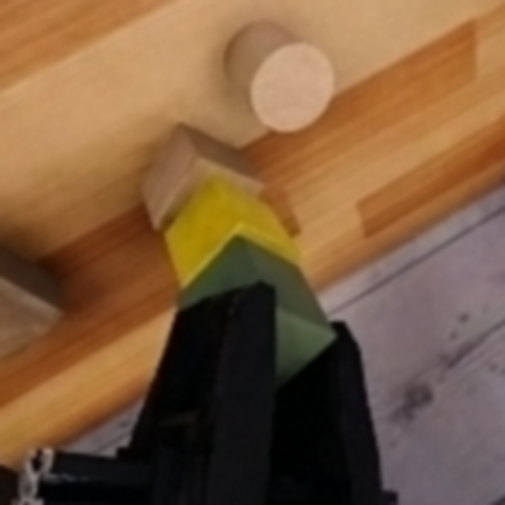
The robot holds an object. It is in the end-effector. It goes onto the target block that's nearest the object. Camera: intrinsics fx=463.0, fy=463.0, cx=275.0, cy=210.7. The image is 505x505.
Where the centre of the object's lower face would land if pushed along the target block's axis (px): (234, 273)
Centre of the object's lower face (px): (238, 281)
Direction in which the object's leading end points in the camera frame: [-0.31, -0.58, 0.76]
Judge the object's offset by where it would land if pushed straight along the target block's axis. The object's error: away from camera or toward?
Toward the camera.
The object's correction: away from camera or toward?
Away from the camera.
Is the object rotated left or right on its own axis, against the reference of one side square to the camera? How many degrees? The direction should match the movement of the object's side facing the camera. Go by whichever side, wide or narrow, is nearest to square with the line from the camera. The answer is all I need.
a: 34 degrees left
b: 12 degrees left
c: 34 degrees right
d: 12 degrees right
a
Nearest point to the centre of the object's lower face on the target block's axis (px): (249, 282)
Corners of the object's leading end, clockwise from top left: (237, 230), (300, 265), (239, 325), (172, 299)
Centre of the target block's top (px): (245, 274)
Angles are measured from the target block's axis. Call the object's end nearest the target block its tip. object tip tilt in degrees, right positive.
5
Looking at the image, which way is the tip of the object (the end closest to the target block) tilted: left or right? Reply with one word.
right
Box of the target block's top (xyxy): [181, 223, 304, 317]
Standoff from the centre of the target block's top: 3.7 mm
